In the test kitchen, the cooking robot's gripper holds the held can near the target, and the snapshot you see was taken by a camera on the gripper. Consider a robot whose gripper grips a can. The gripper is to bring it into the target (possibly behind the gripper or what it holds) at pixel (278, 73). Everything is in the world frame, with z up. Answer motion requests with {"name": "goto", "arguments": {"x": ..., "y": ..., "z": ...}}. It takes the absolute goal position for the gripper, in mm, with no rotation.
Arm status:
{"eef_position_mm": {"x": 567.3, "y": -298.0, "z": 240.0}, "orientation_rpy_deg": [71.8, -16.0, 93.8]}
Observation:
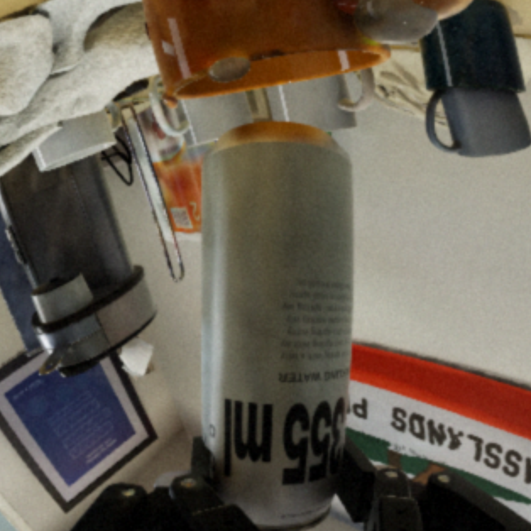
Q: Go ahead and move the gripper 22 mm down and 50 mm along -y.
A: {"name": "goto", "arguments": {"x": 567.3, "y": -348.0, "z": 218.0}}
